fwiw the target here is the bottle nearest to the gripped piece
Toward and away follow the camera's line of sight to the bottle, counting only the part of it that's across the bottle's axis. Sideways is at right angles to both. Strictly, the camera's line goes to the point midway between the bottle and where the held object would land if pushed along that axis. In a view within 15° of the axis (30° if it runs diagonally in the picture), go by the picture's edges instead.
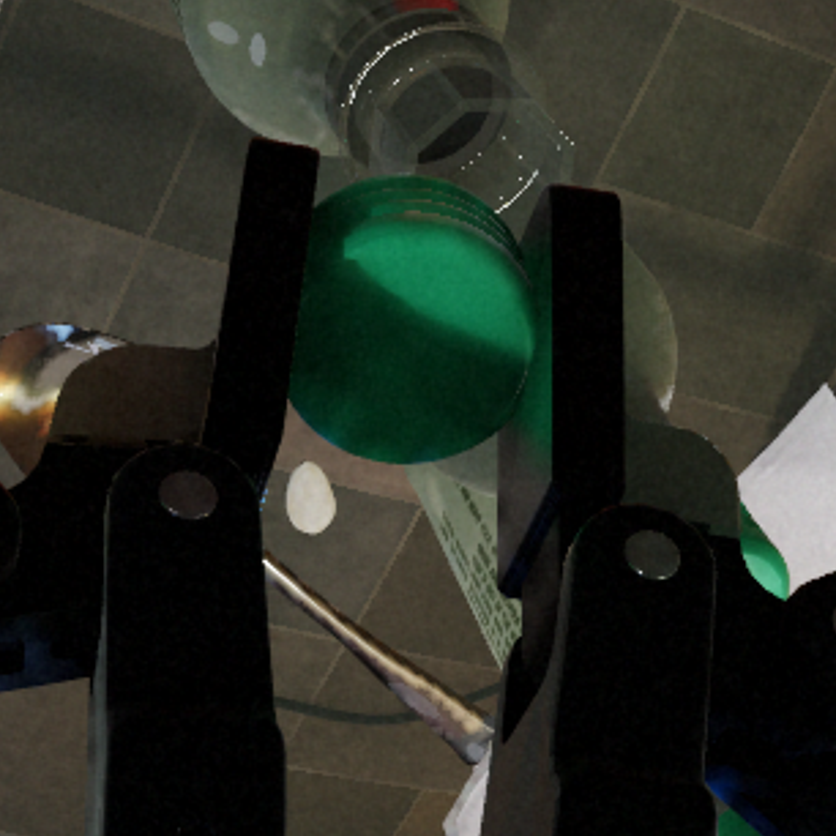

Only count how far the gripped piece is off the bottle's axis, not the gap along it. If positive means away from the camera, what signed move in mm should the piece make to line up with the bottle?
-1 mm
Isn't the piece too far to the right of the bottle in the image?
No
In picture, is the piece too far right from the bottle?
No
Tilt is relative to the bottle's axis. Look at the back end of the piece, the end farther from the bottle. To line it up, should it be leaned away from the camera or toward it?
Away
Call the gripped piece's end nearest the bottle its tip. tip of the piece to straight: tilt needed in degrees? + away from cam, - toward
-11°
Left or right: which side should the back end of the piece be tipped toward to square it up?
Right
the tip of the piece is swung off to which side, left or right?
right
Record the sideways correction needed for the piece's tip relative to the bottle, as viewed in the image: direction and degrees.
Left, 7°
